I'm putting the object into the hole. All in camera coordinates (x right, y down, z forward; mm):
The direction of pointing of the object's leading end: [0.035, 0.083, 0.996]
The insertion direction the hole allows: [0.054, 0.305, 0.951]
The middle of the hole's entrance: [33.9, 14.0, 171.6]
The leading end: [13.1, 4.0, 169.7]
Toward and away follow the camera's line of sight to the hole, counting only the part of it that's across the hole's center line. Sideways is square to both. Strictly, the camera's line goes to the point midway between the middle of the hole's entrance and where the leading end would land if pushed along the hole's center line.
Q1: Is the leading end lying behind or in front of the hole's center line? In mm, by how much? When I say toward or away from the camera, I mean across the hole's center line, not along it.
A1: 2 mm behind
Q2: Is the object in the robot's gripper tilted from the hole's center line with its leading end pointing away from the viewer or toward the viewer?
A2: away
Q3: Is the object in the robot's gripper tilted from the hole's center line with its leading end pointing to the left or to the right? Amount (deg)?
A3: 5.0° left
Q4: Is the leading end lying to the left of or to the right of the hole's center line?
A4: left
